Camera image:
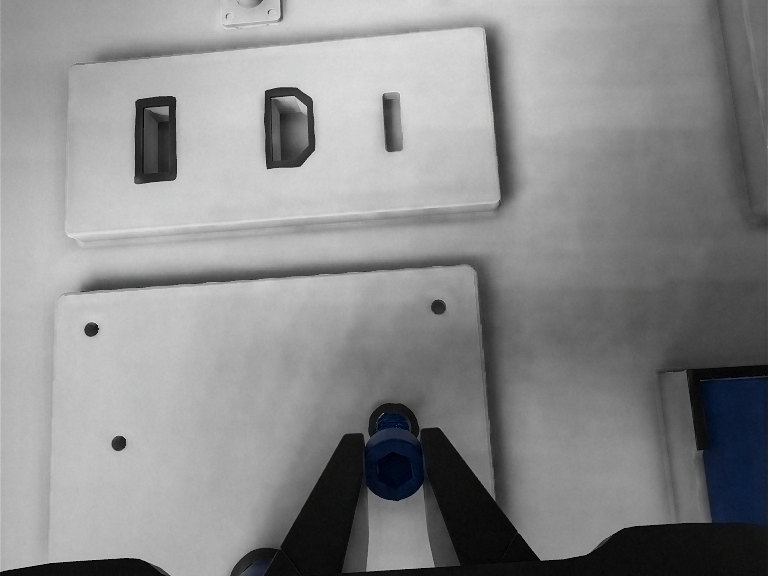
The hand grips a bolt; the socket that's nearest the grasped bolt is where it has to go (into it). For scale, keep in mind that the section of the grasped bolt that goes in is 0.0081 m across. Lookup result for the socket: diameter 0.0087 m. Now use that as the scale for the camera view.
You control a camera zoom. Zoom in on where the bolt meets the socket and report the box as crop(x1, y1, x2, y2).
crop(360, 400, 460, 500)
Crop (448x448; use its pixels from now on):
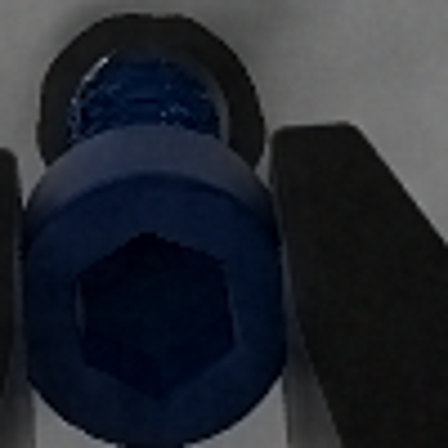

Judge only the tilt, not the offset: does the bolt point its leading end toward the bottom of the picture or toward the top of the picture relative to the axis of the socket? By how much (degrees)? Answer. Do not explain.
Up, 14 deg

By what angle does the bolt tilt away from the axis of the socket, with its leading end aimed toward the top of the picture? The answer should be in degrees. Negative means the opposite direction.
14

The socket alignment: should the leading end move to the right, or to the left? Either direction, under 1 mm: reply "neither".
neither

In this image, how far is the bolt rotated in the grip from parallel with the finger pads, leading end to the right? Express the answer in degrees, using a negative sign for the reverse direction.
0

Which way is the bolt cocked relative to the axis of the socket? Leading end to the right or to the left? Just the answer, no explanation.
Left

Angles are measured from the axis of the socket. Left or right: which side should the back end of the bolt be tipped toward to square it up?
Left
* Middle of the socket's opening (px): (149, 125)
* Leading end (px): (142, 129)
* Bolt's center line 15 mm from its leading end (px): (147, 219)
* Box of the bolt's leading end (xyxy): [66, 53, 219, 204]
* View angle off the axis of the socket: 4 deg
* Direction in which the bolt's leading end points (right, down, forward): [0.00, -0.08, 1.00]
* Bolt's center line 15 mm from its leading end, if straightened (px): (124, 144)
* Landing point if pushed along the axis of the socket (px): (146, 126)
